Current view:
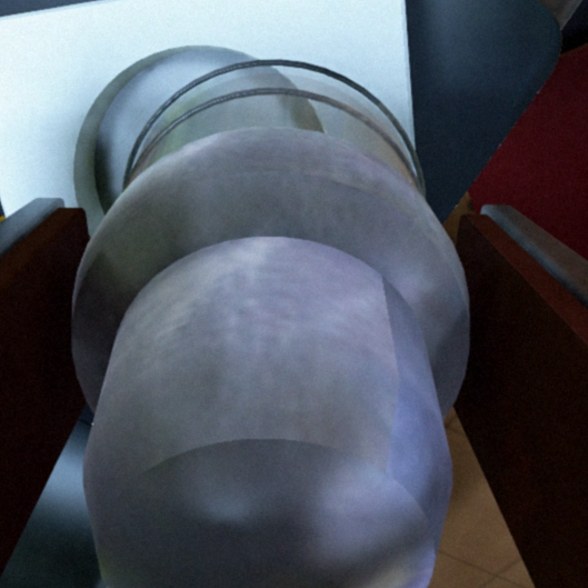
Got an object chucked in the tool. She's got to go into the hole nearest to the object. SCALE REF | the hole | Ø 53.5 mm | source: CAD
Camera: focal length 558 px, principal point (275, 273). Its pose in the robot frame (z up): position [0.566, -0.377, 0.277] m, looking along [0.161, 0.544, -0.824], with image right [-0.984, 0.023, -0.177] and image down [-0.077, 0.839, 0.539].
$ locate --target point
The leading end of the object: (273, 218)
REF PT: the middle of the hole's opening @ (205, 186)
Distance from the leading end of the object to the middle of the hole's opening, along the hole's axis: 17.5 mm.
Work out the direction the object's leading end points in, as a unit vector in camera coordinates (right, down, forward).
[0.00, -0.44, 0.90]

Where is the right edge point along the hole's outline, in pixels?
(337, 187)

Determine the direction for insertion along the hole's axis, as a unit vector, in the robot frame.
[0.16, 0.25, -0.95]

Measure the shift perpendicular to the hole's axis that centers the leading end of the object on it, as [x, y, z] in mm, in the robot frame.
[14.0, -2.8, 1.7]

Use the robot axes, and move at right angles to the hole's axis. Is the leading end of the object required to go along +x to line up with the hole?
Yes

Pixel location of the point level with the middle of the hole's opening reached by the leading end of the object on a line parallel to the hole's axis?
(274, 199)

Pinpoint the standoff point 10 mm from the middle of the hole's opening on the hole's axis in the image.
(197, 195)

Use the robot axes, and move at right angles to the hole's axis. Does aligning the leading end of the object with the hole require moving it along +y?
No

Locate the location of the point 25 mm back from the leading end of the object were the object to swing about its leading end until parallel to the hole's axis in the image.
(270, 259)

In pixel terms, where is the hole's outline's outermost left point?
(74, 186)

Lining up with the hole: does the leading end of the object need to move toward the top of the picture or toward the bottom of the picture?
Up

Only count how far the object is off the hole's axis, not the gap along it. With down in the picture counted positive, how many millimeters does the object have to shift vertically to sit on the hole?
-3 mm

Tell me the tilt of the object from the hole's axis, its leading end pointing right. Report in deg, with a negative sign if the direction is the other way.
-1

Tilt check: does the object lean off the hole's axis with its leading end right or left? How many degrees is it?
1° left

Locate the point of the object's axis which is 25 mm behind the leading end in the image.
(272, 283)

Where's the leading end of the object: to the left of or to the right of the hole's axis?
Right

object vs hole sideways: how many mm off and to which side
14 mm, right

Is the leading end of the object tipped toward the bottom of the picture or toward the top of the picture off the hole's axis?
Up

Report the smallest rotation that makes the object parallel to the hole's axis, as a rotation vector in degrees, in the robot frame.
[8, 0, 1]
